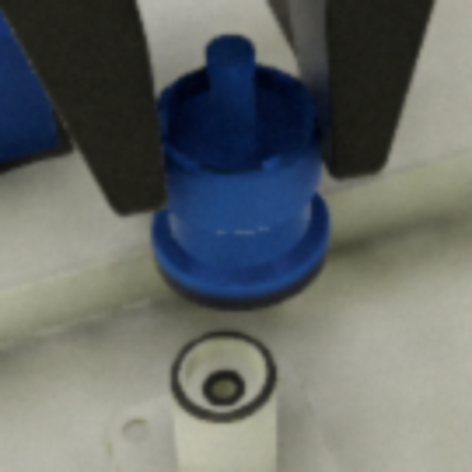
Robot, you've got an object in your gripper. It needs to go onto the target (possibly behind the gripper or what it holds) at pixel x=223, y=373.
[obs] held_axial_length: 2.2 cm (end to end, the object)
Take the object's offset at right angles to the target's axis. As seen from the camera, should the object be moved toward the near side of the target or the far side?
near
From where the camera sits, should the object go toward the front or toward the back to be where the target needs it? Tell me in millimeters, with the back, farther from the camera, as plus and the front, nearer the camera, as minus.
-11.0 mm
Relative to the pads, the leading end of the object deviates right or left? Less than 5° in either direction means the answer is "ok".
ok
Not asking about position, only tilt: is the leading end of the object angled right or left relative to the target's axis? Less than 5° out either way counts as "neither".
neither
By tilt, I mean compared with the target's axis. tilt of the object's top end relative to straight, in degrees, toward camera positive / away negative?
-6°
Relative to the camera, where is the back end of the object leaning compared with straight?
Away from the camera
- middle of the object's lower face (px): (242, 247)
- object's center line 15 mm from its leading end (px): (234, 116)
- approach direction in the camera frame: [-0.08, 0.68, 0.73]
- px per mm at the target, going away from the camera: 10.9
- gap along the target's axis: 1.6 mm
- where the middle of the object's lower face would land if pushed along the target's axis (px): (242, 258)
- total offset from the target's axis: 11.2 mm
